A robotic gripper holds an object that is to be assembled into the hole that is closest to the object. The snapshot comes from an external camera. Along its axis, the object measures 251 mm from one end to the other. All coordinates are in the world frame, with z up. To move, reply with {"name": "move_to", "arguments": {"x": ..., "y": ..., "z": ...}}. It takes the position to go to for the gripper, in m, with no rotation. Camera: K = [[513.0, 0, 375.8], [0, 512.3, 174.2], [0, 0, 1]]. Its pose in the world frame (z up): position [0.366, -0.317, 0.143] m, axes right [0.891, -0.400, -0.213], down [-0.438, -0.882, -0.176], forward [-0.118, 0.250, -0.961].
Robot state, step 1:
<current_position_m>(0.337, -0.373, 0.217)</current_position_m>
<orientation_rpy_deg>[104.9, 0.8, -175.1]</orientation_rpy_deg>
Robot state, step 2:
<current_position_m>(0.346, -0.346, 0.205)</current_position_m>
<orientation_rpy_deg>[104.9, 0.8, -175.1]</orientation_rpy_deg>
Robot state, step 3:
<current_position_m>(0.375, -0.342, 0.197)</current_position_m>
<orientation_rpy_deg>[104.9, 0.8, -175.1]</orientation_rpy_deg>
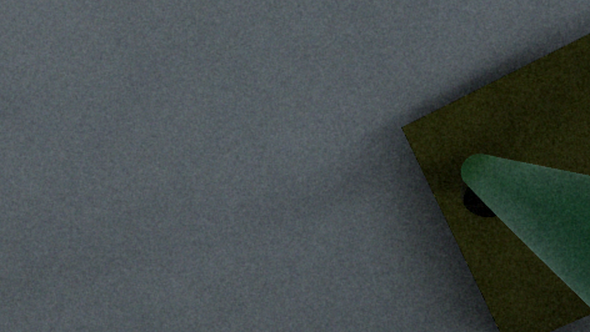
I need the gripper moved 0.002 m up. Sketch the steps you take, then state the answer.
Now at (0.375, -0.342, 0.197)
Move by (0.000, 0.000, 0.002)
x: 0.375 + 0.000 = 0.375
y: -0.342 + 0.000 = -0.342
z: 0.197 + 0.002 = 0.199
So: {"name": "move_to", "arguments": {"x": 0.375, "y": -0.342, "z": 0.199}}

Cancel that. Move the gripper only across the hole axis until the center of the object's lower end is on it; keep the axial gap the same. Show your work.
Now at (0.375, -0.342, 0.197)
Move by (0.000, -0.004, 0.000)
x: 0.375 + 0.000 = 0.375
y: -0.342 - 0.004 = -0.346
z: 0.197 + 0.000 = 0.197
So: {"name": "move_to", "arguments": {"x": 0.375, "y": -0.346, "z": 0.197}}

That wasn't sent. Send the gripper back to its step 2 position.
{"name": "move_to", "arguments": {"x": 0.346, "y": -0.346, "z": 0.205}}
